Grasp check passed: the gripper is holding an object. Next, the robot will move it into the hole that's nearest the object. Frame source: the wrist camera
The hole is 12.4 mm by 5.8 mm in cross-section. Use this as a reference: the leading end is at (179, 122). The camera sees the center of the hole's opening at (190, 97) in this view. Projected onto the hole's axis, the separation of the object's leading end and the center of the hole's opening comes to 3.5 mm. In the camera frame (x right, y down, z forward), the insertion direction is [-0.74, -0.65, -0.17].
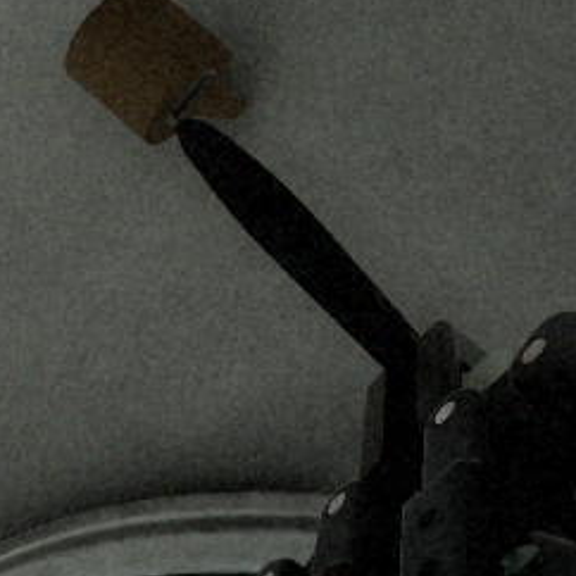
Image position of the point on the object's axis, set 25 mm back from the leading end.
(260, 203)

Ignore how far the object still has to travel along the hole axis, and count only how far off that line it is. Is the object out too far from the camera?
No

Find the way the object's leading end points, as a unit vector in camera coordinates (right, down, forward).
[-0.69, -0.70, -0.19]

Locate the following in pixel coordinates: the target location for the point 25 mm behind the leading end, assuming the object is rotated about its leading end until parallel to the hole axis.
(265, 196)

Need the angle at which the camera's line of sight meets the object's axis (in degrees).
73.1

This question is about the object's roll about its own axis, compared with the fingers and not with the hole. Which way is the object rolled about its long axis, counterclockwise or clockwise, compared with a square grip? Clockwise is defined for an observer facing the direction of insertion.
Counterclockwise

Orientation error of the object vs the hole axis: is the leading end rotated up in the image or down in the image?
Up

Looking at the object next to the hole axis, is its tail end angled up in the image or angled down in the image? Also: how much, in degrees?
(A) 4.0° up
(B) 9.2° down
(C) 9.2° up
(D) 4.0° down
D

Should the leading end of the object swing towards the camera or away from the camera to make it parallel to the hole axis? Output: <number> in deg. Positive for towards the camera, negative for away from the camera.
-0.6

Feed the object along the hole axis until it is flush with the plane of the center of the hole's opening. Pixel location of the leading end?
(168, 112)

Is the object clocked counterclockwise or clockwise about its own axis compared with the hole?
Counterclockwise

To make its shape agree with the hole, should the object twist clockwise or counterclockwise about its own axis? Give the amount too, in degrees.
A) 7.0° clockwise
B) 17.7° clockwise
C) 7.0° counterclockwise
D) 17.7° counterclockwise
B

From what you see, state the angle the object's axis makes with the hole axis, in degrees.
4.0
